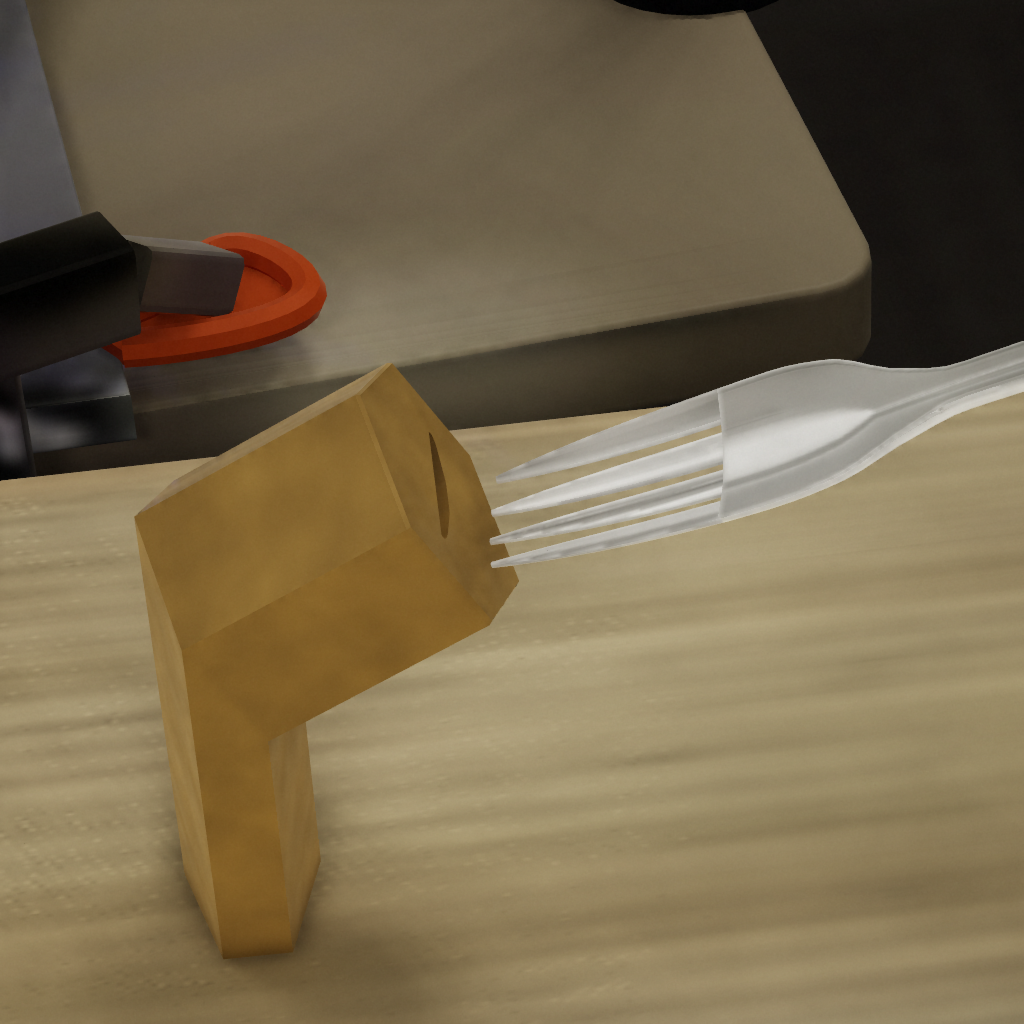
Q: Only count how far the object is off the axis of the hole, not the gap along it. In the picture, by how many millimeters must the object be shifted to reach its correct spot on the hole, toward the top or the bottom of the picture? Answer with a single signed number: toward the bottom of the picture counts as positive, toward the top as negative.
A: -8 mm
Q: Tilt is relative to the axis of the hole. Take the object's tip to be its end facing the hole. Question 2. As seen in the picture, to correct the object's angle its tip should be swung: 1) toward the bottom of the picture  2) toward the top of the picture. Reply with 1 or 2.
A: 1
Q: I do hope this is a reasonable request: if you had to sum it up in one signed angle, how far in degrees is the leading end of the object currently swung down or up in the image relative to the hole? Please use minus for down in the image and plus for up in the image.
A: +11°
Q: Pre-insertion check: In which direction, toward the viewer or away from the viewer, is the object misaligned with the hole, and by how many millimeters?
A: Toward the viewer, 2 mm
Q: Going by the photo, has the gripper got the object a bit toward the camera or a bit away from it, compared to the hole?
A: A bit toward the camera, 2 mm.
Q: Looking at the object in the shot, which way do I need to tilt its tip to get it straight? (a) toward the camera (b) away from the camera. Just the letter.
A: a
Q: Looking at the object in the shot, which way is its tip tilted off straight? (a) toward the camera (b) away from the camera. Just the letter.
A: b
